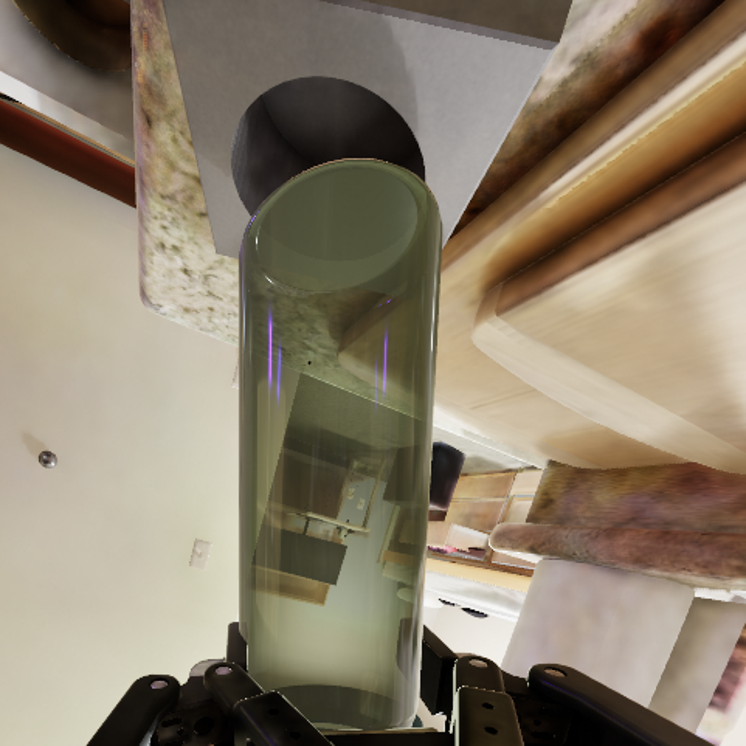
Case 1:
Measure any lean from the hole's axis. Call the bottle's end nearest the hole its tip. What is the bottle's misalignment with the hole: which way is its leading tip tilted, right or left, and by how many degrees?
Left, 14 degrees
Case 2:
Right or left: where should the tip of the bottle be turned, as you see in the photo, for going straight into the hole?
right
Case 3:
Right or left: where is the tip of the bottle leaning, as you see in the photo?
left
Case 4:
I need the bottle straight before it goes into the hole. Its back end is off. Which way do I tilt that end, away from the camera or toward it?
Away from the camera.
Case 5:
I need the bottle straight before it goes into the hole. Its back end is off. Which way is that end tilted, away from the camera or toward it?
Toward the camera.
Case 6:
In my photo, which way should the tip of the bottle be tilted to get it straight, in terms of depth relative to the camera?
Toward the camera
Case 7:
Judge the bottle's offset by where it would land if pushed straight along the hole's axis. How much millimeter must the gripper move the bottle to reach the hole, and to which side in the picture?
8 mm to the left
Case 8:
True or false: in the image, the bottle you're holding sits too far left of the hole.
False
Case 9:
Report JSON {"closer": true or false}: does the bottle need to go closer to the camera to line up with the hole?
{"closer": false}
